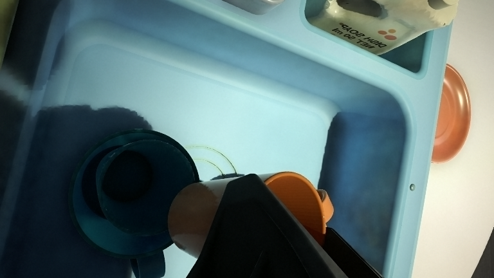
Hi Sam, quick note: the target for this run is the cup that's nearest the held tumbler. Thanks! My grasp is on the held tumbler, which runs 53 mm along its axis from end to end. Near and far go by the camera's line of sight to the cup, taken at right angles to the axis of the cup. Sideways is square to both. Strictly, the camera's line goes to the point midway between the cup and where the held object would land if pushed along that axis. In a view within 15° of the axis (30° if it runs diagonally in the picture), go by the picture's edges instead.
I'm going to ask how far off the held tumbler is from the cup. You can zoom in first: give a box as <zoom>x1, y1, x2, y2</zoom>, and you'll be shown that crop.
<zoom>90, 28, 340, 278</zoom>
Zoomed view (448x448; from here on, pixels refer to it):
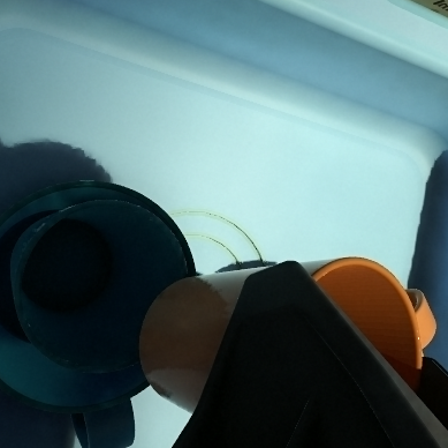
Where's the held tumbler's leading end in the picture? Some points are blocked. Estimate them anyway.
[192, 339]
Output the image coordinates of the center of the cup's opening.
[106, 286]
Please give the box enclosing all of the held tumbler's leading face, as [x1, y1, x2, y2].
[136, 276, 241, 404]
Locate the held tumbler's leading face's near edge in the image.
[144, 311]
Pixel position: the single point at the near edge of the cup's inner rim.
[34, 247]
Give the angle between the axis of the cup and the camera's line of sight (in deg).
16 degrees
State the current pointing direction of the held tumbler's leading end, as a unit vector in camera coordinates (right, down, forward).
[-0.67, 0.05, 0.74]
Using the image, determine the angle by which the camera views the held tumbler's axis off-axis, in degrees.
35 degrees
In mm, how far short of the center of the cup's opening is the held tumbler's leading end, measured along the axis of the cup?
6.4 mm
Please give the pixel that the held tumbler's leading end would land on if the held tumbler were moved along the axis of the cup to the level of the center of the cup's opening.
[183, 334]
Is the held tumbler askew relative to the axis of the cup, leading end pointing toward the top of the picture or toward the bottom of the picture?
Down
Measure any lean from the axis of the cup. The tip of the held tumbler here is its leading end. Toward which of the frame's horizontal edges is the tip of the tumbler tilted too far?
Toward the bottom edge
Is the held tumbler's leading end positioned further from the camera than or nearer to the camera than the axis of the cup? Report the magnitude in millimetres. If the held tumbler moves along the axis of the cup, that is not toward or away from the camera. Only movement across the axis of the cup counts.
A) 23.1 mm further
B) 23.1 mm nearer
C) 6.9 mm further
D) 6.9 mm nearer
A
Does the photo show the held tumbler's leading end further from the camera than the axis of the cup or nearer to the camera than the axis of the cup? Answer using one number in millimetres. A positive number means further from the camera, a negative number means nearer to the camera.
+23.1
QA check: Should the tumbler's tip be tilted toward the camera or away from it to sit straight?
The tip should be tilted 10° away from the camera.
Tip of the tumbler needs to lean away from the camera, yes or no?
Yes
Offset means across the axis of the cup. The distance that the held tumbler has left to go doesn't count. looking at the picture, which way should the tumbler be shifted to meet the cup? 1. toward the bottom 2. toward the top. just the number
2
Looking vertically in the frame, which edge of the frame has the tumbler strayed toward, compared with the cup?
The bottom edge
